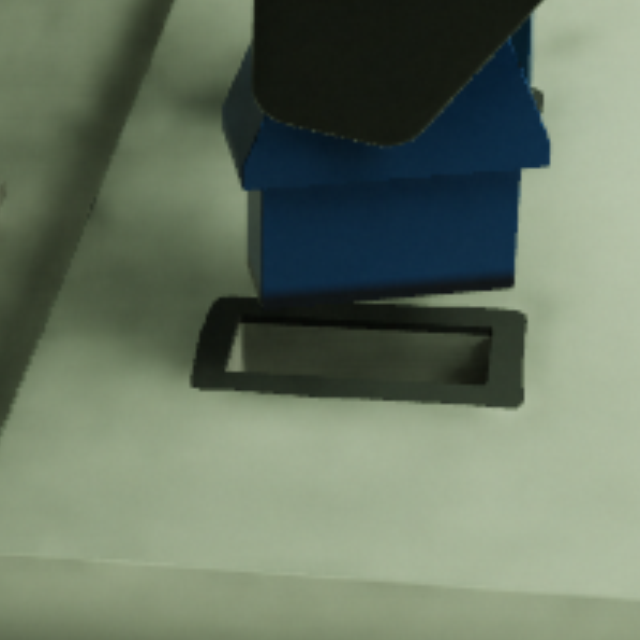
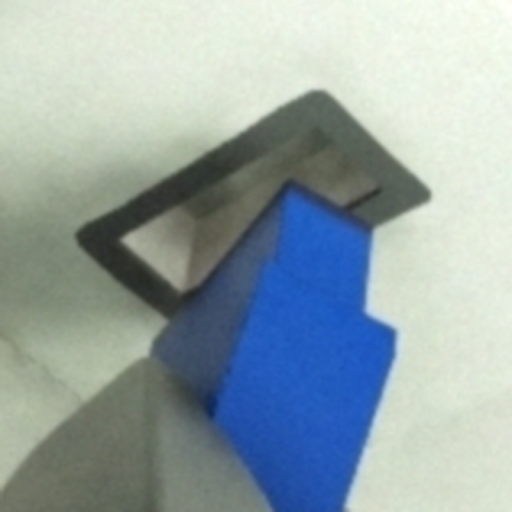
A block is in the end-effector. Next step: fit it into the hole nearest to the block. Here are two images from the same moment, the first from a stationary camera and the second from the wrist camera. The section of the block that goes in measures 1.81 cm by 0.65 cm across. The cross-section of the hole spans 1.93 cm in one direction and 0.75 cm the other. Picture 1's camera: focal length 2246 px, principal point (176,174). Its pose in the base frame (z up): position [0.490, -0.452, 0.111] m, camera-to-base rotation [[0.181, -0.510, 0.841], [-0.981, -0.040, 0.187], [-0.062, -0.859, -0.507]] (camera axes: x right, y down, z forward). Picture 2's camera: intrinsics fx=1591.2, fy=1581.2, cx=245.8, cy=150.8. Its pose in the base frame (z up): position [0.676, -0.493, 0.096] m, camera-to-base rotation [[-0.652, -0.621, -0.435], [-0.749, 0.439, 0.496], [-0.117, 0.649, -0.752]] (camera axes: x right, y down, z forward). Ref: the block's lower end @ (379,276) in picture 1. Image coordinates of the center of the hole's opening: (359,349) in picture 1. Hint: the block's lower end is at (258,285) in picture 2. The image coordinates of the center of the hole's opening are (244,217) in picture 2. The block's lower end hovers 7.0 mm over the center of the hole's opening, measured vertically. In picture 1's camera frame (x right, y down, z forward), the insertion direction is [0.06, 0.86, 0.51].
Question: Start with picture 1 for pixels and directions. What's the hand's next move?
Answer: Tilt the block's tail end 2° left and 3° towards the camera, pivoting on its leading end. Twist it 18° clockwise, as seen from its tail end. Shift the block 2 mm left and 1 mm away from the camera. Then slide it straight in.
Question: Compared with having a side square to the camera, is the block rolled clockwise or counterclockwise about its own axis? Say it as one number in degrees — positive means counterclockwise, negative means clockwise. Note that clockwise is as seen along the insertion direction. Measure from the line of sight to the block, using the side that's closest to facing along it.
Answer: 13
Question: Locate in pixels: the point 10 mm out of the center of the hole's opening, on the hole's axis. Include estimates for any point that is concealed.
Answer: (356,233)
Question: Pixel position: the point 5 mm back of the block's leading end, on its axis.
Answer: (380,214)
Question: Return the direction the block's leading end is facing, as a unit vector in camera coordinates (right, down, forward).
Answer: [0.02, 0.89, 0.47]
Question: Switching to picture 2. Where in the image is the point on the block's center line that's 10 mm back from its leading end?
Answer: (239,392)
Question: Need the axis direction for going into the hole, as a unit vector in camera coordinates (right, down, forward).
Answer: [0.12, -0.65, 0.75]
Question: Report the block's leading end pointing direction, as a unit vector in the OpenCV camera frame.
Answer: [0.13, -0.60, 0.79]
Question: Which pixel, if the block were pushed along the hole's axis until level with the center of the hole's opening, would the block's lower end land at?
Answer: (269,215)
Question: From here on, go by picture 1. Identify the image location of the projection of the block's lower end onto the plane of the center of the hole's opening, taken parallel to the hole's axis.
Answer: (380,356)
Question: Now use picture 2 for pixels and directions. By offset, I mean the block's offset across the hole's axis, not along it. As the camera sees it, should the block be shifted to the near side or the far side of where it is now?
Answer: the far side
